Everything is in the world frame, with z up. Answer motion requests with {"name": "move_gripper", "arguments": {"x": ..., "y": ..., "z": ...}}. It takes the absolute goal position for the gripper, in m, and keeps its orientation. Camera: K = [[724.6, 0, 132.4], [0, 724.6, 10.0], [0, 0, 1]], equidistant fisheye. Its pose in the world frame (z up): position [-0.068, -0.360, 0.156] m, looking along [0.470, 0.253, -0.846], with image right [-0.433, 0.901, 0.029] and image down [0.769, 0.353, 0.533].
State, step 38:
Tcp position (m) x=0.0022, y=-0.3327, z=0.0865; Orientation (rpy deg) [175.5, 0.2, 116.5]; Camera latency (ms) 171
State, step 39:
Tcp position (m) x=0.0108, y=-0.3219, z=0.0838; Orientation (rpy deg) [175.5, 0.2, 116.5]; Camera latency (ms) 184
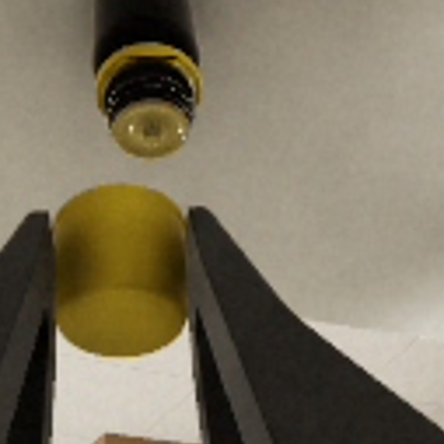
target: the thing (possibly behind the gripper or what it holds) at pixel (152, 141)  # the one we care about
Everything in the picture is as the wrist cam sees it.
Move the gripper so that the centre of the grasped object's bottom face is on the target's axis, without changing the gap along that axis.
{"name": "move_gripper", "arguments": {"x": 0.0141, "y": -0.3128, "z": 0.0838}}

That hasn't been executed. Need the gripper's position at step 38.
x=0.0022, y=-0.3327, z=0.0865

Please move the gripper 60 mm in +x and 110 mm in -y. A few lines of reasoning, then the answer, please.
Now at x=0.0108, y=-0.3219, z=0.0838
Move by x=0.0600, y=-0.1100, z=0.0000
x: 0.0108 + 0.0600 = 0.0708
y: -0.3219 - 0.1100 = -0.4319
z: 0.0838 + 0.0000 = 0.0838
Answer: {"name": "move_gripper", "arguments": {"x": 0.0708, "y": -0.4319, "z": 0.0838}}
